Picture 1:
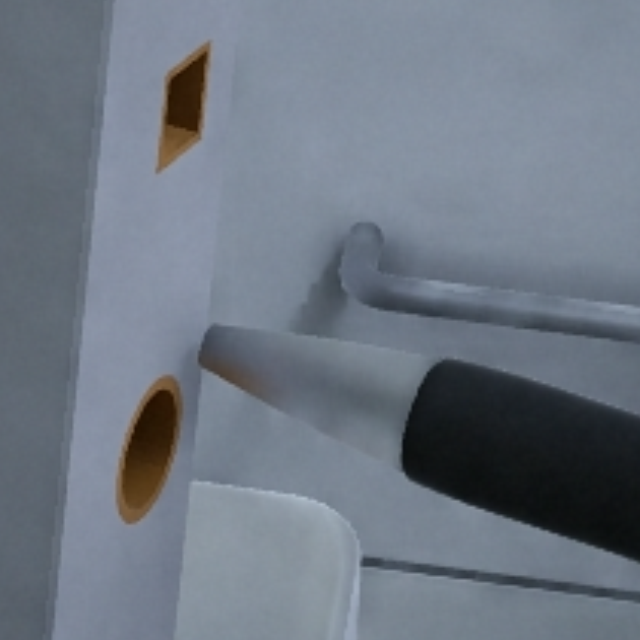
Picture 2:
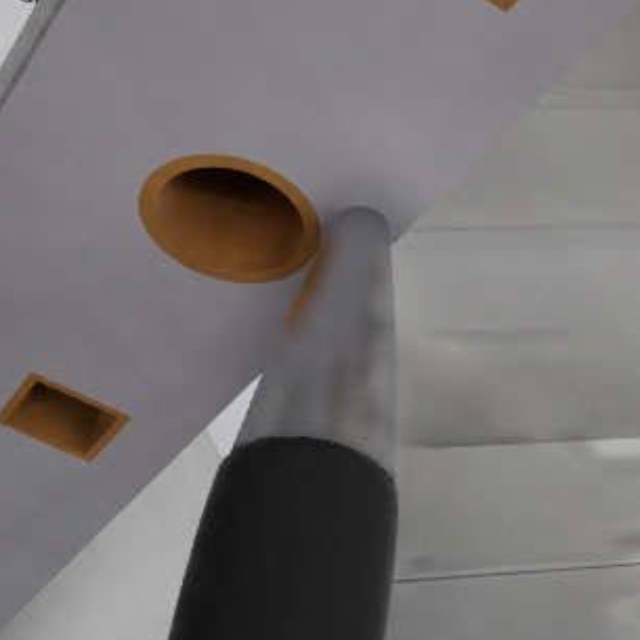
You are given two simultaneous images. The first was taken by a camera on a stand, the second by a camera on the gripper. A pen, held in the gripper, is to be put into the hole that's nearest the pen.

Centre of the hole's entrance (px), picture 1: (149, 449)
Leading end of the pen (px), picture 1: (207, 344)
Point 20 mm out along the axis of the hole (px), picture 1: (387, 517)
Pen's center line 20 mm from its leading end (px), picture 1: (445, 424)
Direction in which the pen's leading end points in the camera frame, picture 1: [-0.90, -0.30, 0.31]
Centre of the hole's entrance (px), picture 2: (229, 221)
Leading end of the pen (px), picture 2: (362, 223)
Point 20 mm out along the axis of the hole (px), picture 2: (151, 481)
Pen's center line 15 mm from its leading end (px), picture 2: (320, 430)
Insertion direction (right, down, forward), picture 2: [0.11, -0.74, 0.66]
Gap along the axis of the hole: 1 mm
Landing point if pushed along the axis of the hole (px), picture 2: (366, 207)
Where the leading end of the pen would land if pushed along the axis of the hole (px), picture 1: (190, 340)

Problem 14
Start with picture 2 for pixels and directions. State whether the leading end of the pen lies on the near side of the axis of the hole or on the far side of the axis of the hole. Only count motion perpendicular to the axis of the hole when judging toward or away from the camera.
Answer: Near side

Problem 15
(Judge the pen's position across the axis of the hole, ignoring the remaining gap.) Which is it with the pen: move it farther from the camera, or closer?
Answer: Move it farther from the camera, 4 mm.

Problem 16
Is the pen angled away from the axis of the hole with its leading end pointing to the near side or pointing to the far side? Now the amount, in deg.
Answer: Near side, 4°
